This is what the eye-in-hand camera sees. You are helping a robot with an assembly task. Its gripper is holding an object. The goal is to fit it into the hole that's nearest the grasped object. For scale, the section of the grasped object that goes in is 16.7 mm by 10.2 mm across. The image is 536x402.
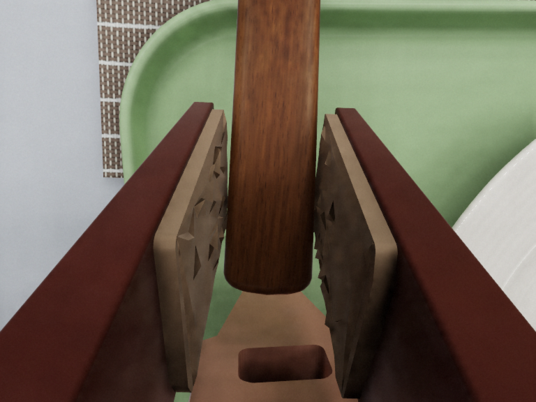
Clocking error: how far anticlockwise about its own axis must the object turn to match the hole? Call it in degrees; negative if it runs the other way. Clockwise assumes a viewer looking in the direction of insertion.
4

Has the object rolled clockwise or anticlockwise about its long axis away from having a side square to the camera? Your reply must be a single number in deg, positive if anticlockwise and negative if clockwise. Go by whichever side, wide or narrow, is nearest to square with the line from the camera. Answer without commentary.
1

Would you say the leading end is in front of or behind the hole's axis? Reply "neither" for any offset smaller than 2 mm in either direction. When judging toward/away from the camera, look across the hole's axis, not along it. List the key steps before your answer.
Leading end at (267, 290), hole at (283, 362)
Gap along the axis ≈ 15.6 mm
Pushed straight in, it lands at (269, 362)
Its miss has a component of 0.3 px toward the viewer
Scale that way ≈ 2.9 px/mm
Offset = 0.3 / 2.9 = 0.1 mm
So: neither

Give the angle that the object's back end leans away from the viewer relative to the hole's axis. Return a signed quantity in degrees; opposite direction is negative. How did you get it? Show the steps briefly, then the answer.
If it were straight, the object would be seen about 67° from end-on
It's seen about 72° from end-on
Its back end leans 72 - 67 = 5° away from the viewer, so its leading end points toward the viewer
So: 5

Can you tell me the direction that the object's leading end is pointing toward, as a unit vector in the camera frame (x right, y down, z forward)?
[-0.04, 1.00, 0.08]

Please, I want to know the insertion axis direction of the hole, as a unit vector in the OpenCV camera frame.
[0.02, 0.98, 0.17]

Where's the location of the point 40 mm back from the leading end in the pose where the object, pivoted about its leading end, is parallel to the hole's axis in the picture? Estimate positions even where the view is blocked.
(262, 77)
